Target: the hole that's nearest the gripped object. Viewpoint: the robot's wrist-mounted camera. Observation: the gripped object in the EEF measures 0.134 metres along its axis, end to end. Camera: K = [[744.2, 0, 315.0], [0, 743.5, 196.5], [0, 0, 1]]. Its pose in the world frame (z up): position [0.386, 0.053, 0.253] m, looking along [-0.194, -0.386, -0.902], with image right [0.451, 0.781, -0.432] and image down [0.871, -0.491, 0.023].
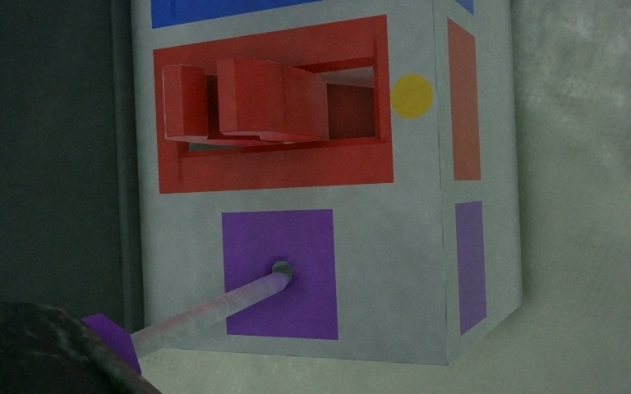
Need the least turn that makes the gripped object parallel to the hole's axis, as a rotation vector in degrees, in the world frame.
[-3, -5, 0]
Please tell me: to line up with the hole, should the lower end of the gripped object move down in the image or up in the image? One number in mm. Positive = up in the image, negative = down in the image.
1.5
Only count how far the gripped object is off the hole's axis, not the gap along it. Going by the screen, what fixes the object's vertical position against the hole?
Bring it higher
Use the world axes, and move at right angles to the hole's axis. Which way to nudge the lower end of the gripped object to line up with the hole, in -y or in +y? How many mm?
-y, 2.2 mm
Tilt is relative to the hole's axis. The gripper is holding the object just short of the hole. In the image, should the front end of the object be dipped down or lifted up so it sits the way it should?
down
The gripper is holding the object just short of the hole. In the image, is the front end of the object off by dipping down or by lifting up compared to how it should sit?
up
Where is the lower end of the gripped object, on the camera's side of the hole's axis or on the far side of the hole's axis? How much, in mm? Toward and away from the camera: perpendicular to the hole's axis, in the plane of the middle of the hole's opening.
Camera's side, 2.6 mm
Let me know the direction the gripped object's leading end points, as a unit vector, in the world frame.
[-0.08, 0.05, -1.00]
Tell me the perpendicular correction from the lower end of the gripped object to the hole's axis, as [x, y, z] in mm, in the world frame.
[-2.1, -2.2, 0.0]
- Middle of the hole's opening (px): (277, 274)
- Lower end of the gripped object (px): (284, 278)
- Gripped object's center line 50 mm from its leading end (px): (171, 330)
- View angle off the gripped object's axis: 30.7 degrees
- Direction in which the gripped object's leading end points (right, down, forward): [0.43, -0.12, 0.90]
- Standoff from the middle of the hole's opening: 1.5 mm
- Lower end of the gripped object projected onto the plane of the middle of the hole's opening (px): (287, 277)
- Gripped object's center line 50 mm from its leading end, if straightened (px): (170, 308)
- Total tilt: 5.3 degrees
